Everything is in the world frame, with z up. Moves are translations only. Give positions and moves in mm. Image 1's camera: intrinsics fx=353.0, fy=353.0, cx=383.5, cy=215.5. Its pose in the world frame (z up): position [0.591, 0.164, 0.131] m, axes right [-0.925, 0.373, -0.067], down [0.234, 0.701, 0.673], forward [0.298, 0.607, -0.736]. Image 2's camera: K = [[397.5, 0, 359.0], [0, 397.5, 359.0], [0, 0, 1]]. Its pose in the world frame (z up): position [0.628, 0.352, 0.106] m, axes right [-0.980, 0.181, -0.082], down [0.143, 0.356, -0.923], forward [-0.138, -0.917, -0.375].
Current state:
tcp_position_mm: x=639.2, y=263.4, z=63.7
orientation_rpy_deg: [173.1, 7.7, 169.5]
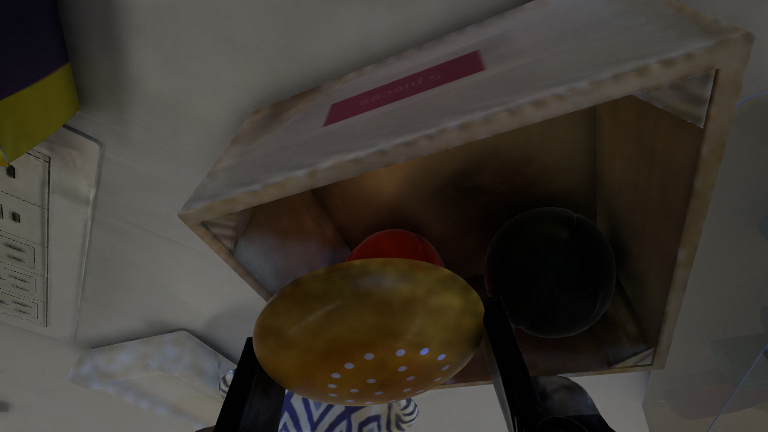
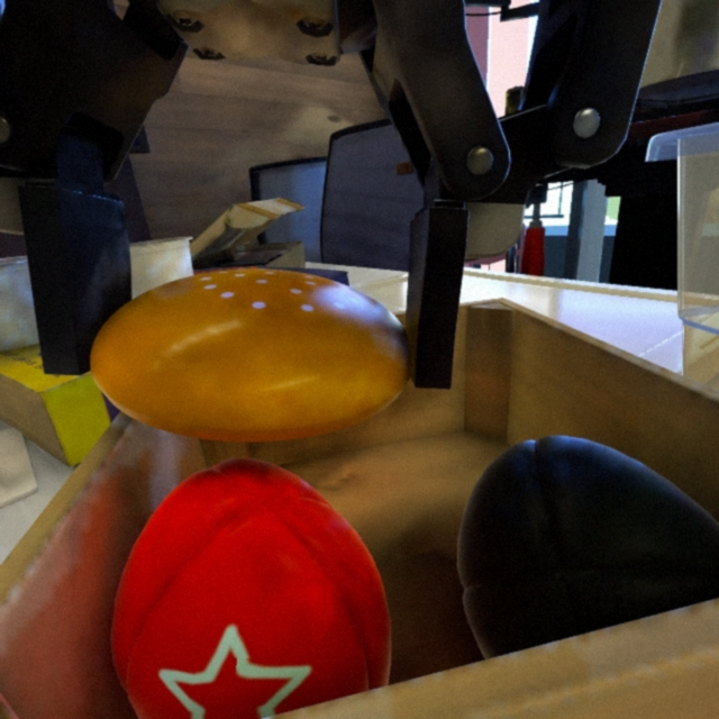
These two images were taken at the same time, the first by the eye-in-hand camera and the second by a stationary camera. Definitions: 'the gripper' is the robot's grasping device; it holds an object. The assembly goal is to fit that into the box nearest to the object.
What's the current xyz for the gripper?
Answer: x=639.2, y=263.4, z=63.7
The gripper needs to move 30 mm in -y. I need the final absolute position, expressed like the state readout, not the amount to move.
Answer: x=639.2, y=233.4, z=63.7
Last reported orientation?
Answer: [173.1, 7.7, 169.5]
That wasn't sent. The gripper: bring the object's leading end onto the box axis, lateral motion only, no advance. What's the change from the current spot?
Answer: x=-28.4, y=10.1, z=0.0
